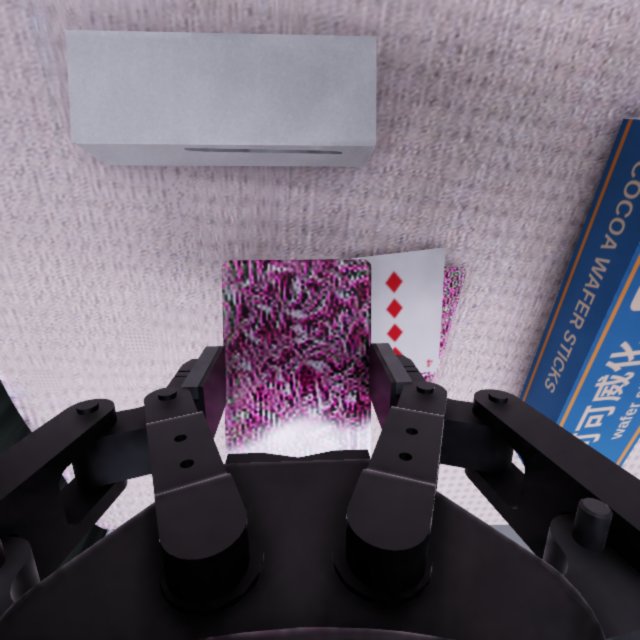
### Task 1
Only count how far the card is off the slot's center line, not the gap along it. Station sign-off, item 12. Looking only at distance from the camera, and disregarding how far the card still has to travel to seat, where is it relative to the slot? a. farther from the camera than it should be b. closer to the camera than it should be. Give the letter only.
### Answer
b

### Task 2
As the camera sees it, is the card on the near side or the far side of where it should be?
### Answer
the near side

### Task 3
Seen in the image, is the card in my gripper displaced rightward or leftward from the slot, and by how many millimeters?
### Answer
Rightward, 11.6 mm

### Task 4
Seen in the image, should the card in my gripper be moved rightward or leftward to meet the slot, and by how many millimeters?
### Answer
Leftward, 11.6 mm
